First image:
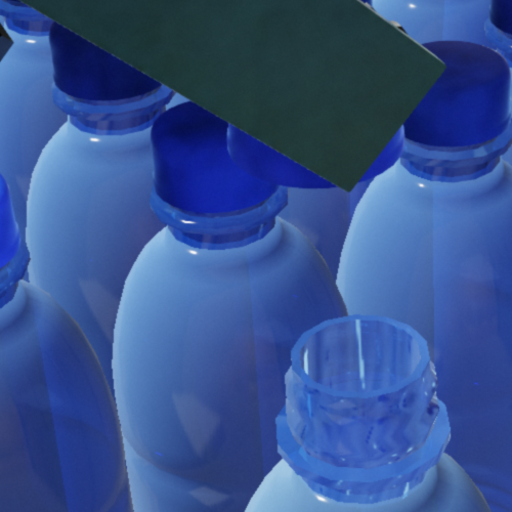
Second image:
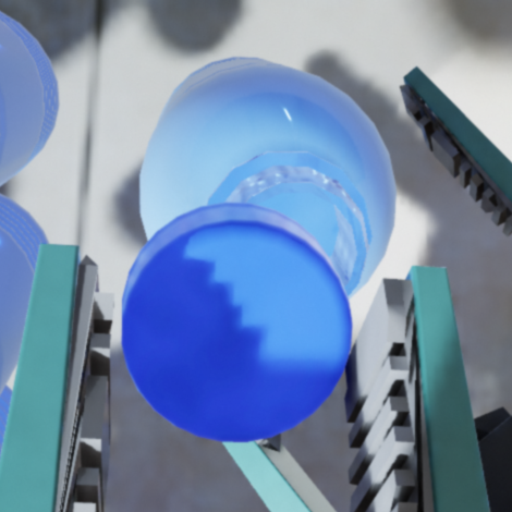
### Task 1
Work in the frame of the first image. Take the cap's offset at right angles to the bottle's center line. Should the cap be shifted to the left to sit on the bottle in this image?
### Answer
No
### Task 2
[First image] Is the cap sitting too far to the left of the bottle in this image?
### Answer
Yes
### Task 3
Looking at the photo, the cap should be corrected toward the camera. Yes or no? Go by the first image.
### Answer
Yes
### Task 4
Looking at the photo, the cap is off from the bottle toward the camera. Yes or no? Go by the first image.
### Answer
No
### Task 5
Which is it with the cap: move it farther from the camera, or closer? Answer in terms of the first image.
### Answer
Move it closer to the camera, 10.2 mm.
